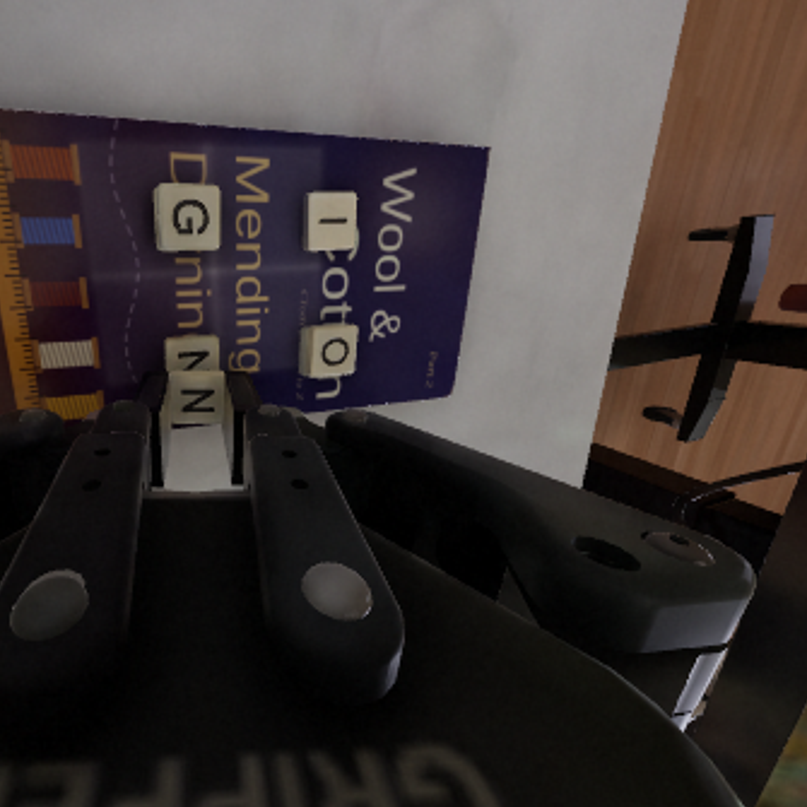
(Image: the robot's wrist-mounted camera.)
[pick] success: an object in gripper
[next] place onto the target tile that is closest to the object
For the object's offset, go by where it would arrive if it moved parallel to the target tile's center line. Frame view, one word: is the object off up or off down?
down
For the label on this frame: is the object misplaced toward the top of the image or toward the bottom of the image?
Bottom
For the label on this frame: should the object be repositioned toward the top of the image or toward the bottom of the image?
Top
